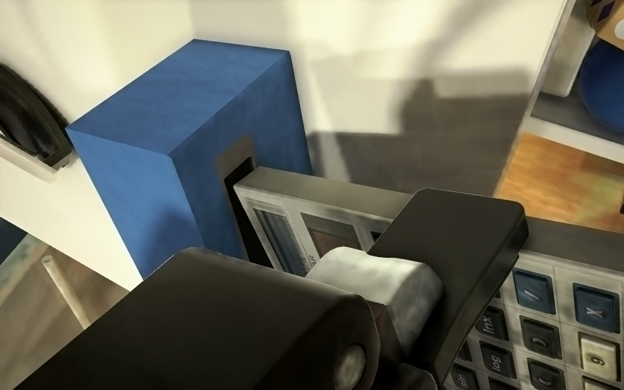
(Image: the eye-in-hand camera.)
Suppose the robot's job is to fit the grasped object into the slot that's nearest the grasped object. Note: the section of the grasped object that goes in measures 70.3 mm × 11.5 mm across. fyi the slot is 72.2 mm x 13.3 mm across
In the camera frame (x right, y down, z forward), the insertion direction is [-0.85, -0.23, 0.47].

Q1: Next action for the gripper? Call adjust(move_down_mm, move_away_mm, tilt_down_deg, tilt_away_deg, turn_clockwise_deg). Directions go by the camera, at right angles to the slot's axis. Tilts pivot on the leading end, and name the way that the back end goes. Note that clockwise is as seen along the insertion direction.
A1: adjust(-0.3, 0.3, 0, 14, 2)
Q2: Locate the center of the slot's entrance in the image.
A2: [264, 255]
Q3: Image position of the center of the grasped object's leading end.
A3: [289, 265]
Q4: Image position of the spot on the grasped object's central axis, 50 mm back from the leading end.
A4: [431, 314]
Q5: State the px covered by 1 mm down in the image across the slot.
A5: 3.2
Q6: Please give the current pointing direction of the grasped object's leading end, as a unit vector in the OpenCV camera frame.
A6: [-0.73, -0.16, 0.67]
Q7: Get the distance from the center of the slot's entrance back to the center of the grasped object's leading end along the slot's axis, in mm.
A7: 9.6 mm
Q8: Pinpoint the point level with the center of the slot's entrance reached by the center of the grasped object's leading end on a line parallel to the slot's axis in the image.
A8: [263, 256]
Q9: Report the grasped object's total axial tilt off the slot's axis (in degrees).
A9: 14°
